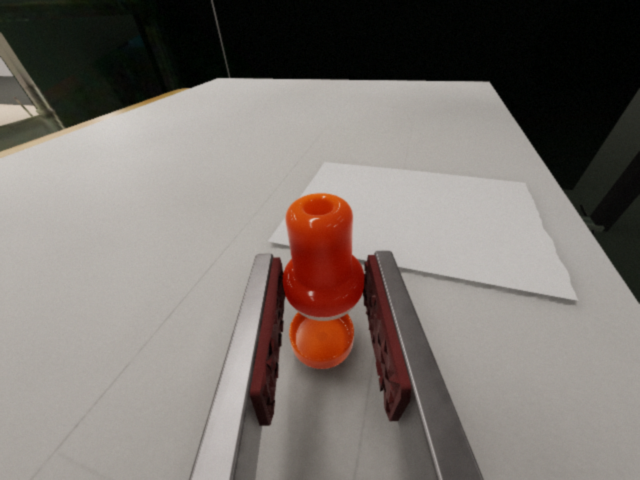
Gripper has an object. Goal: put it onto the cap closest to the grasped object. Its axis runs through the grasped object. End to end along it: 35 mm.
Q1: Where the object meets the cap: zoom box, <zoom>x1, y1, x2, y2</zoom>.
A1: <zoom>190, 140, 460, 410</zoom>
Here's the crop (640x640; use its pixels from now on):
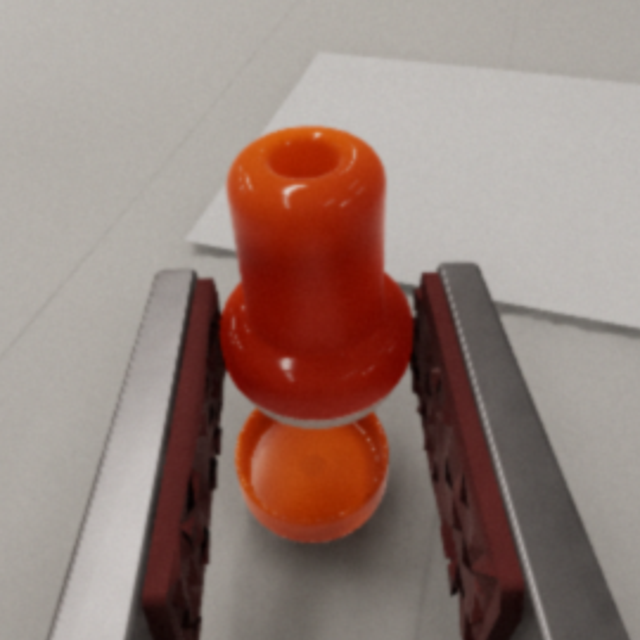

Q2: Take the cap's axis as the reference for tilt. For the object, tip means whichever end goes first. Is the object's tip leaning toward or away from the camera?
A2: It's leaning toward the camera.

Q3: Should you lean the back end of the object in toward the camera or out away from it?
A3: toward

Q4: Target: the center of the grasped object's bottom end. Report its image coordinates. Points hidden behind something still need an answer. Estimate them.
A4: (318, 366)

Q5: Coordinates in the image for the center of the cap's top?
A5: (311, 447)

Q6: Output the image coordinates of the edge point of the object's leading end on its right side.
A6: (395, 361)

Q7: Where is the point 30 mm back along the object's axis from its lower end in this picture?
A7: (307, 196)

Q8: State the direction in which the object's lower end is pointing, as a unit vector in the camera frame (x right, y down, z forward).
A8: [0.06, 0.77, 0.63]

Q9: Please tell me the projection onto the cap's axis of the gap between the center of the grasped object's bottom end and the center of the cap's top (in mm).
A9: 21.0 mm

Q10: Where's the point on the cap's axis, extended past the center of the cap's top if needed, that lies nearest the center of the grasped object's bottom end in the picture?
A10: (305, 369)

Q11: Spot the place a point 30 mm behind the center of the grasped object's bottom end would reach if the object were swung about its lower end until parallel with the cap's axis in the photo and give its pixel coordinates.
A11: (309, 201)

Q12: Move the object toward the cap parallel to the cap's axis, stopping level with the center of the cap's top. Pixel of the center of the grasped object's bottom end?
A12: (323, 445)

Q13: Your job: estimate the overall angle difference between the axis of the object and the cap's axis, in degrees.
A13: 2°
